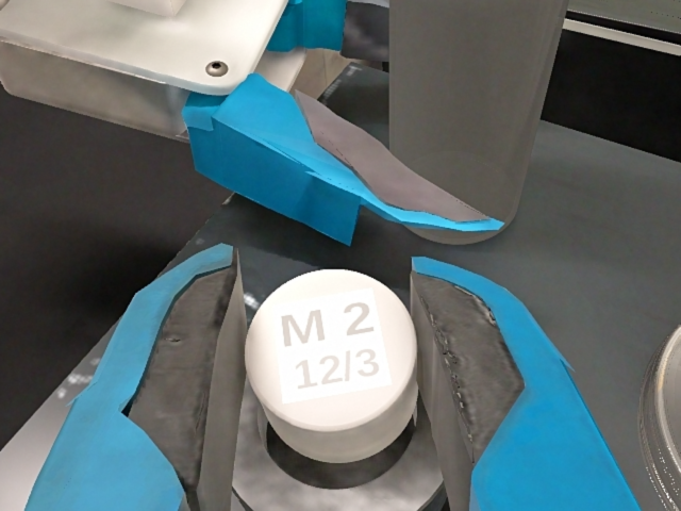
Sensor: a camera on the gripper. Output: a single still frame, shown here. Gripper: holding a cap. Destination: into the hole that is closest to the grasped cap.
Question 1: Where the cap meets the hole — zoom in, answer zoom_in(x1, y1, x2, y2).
zoom_in(130, 171, 470, 511)
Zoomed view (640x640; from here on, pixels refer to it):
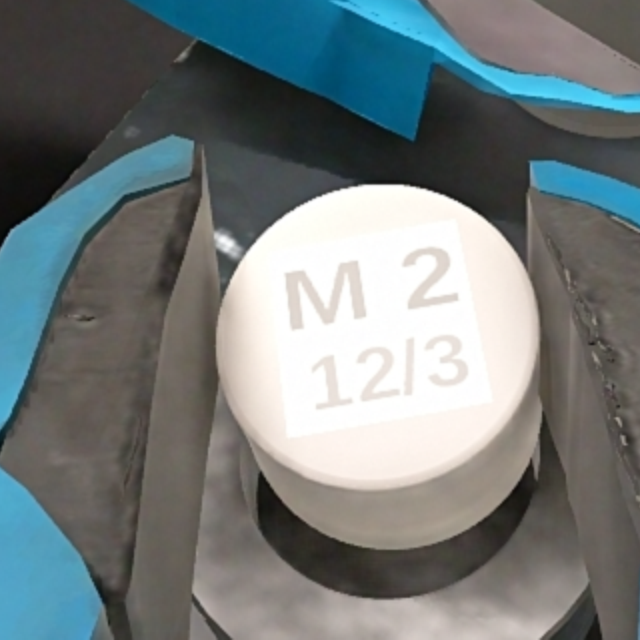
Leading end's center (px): (394, 397)
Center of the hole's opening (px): (388, 445)
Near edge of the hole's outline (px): (412, 597)
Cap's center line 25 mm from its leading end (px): (377, 330)
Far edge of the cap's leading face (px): (372, 265)
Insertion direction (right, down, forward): [0.06, 0.60, 0.80]
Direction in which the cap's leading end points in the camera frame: [0.08, 0.50, 0.86]
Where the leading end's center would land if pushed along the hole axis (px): (398, 427)
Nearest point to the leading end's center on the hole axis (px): (383, 416)
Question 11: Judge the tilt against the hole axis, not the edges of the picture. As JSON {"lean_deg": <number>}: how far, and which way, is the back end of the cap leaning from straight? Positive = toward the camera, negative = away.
{"lean_deg": 7}
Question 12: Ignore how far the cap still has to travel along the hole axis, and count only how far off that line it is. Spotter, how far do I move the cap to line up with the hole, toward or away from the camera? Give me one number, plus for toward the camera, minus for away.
+3 mm
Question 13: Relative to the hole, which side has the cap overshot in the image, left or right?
Right
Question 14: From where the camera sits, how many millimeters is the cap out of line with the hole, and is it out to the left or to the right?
2 mm, to the right
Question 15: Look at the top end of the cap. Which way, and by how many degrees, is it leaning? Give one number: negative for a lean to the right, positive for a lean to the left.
+2°
